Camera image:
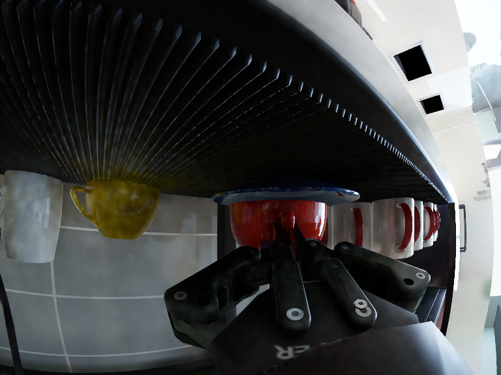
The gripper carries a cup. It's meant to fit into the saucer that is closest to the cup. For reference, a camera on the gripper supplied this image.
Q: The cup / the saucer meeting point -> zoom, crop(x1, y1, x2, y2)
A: crop(170, 40, 440, 310)
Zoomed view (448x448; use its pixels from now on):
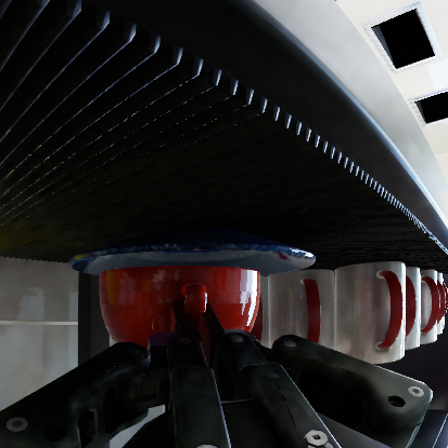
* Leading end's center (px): (179, 273)
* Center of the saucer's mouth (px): (189, 267)
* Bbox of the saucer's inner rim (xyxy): [74, 249, 303, 277]
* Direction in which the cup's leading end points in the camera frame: [0.01, -0.99, 0.17]
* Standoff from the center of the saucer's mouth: 3.4 mm
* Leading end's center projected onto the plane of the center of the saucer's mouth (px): (179, 268)
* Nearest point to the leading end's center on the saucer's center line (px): (189, 273)
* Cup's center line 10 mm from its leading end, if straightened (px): (180, 290)

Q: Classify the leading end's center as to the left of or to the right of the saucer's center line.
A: Left

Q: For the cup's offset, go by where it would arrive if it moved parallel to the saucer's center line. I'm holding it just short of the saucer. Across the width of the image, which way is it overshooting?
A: To the left.

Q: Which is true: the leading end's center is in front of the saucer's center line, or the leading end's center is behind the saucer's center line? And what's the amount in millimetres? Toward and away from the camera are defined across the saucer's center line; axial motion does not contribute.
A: Hard to tell from this view: probably between 2.0 mm in front and 22.0 mm behind. I'd look again from closer, or from another side.

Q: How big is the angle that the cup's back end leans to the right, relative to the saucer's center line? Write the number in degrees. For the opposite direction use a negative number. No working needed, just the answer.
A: -1

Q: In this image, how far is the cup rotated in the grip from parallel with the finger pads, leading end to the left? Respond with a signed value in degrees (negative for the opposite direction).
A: -1

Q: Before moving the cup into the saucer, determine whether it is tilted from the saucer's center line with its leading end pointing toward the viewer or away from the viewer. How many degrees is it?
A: 0 degrees
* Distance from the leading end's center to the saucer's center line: 5.6 mm
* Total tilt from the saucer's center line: 1 degree
